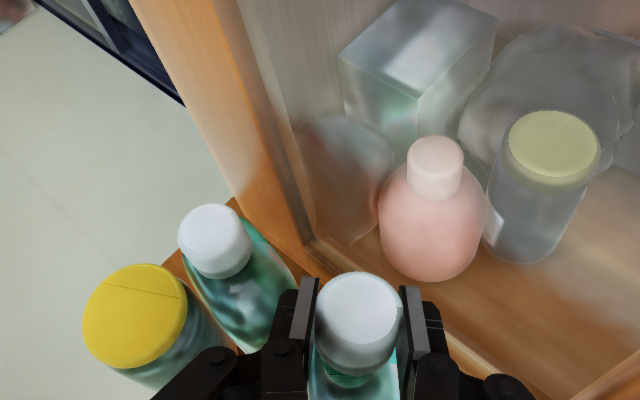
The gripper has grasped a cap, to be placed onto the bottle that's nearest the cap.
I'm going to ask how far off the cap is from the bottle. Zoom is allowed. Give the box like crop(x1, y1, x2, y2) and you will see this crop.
crop(270, 260, 410, 400)
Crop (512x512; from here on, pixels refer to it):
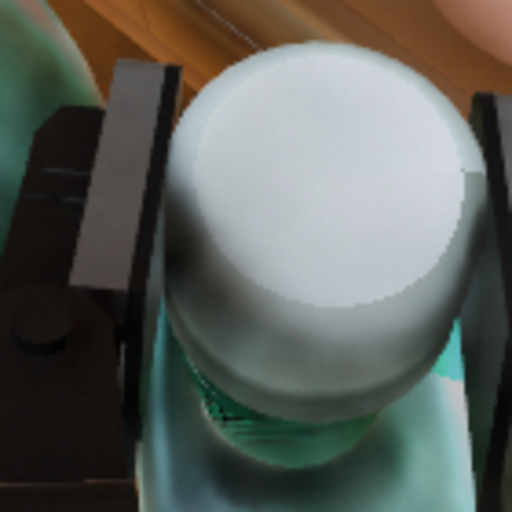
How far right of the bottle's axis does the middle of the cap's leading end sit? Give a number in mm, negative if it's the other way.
5
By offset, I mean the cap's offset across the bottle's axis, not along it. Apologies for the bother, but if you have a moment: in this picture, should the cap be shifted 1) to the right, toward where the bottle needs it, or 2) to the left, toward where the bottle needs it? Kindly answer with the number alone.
2
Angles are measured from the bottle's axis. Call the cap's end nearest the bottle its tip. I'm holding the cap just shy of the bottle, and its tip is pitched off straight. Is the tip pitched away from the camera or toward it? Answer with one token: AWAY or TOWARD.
TOWARD
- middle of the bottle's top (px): (275, 317)
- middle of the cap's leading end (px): (310, 271)
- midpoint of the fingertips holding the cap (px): (320, 189)
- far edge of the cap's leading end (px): (265, 138)
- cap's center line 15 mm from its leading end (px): (321, 214)
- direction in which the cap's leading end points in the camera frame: [-0.02, 0.58, 0.81]
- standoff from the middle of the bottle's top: 14 mm
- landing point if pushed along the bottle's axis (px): (321, 310)
